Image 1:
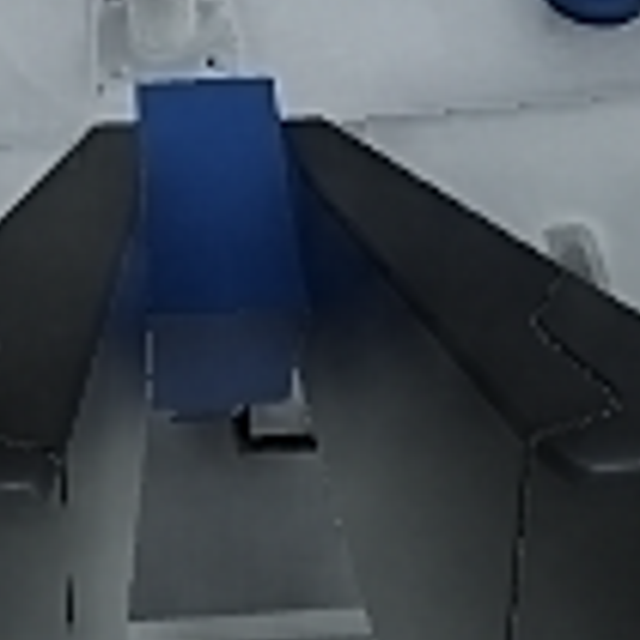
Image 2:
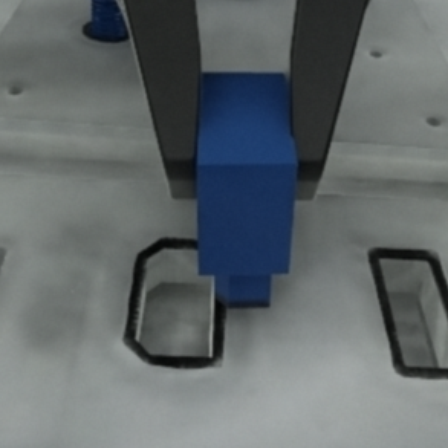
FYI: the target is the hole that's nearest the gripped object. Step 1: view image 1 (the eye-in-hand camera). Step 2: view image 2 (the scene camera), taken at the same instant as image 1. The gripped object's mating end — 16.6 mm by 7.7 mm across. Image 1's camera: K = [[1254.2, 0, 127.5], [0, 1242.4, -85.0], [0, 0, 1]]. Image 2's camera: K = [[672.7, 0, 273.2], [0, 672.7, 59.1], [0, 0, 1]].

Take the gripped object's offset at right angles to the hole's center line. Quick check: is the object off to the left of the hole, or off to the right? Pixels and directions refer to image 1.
It's off to the left.
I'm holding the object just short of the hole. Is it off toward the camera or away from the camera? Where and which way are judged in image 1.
It's off toward the camera.
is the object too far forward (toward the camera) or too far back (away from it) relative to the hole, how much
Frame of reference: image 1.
too far forward, 2.5 mm
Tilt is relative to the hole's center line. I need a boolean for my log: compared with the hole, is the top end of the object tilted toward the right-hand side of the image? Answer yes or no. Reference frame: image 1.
yes
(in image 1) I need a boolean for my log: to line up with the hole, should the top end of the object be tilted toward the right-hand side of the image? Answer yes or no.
no
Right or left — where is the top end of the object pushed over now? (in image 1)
It is pushed over to the right.
